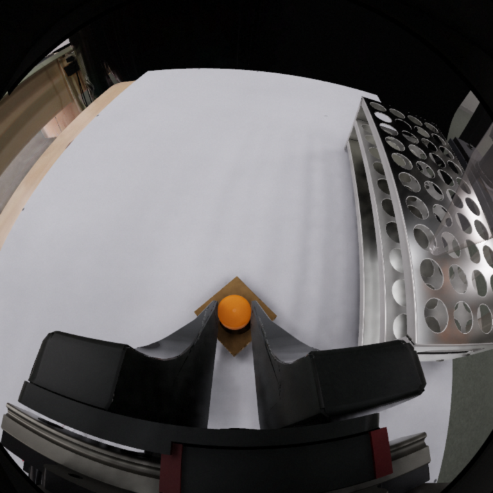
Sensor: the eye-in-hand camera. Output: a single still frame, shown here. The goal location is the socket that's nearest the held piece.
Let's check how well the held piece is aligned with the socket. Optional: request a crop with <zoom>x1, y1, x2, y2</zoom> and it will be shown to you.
<zoom>180, 260, 280, 360</zoom>
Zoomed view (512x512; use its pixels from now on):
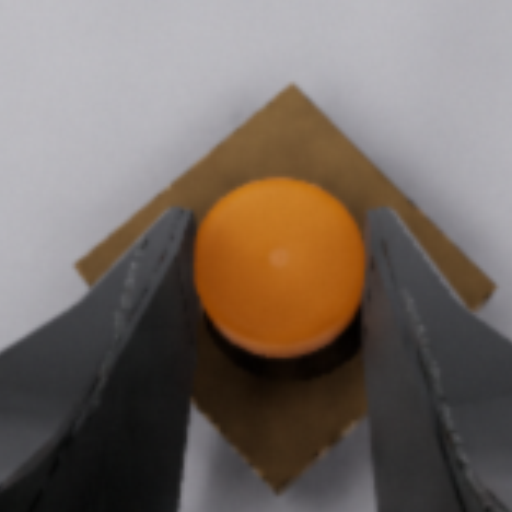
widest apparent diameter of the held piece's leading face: 165 px
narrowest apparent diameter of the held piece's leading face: 159 px
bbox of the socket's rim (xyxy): [200, 209, 378, 381]
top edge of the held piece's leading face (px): x=282, y=198
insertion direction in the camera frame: [-0.03, 0.49, 0.87]
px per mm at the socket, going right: 7.8
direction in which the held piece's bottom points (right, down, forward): [-0.01, 0.47, 0.88]
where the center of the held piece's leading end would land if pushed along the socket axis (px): x=281, y=279
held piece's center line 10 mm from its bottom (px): x=278, y=259
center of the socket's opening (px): x=289, y=294

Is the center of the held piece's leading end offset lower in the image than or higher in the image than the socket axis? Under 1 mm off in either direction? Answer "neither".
higher

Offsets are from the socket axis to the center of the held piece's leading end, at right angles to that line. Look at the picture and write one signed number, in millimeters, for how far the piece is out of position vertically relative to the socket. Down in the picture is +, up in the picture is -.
-1.9 mm

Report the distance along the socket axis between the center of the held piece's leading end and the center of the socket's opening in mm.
Hard to tell when looking along the axis: about 0 to 5 mm. A side view would settle it.
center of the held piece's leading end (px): x=281, y=277
